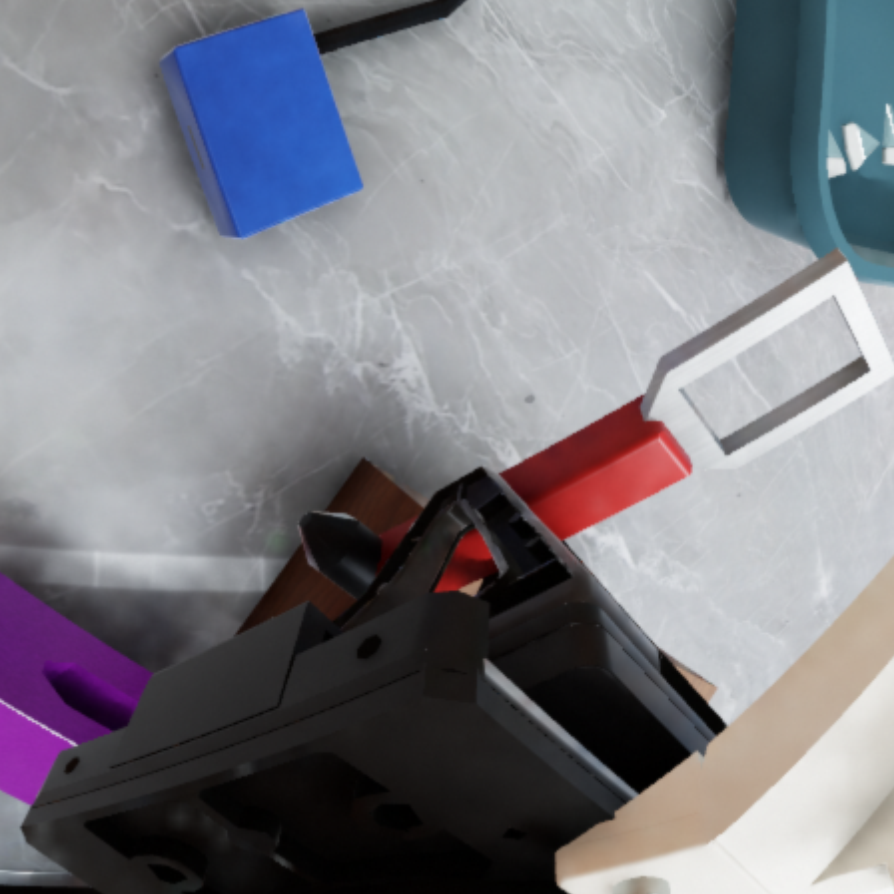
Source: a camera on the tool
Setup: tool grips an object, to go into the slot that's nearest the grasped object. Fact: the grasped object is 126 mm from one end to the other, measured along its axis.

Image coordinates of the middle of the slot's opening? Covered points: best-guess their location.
(117, 711)
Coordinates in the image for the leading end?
(357, 589)
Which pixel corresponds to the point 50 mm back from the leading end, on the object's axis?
(541, 501)
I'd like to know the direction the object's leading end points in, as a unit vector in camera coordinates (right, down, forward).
[-0.79, 0.52, 0.33]
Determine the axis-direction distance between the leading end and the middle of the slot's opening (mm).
88.3 mm
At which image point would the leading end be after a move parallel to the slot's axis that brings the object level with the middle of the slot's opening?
(129, 730)
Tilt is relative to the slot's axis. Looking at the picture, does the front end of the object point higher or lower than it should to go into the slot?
higher
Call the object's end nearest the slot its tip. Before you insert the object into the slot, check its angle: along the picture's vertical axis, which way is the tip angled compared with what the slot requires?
Up
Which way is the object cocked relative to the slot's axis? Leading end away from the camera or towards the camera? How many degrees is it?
away, 7.4°
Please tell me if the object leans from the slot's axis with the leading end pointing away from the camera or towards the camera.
away
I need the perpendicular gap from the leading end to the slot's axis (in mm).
6.6 mm
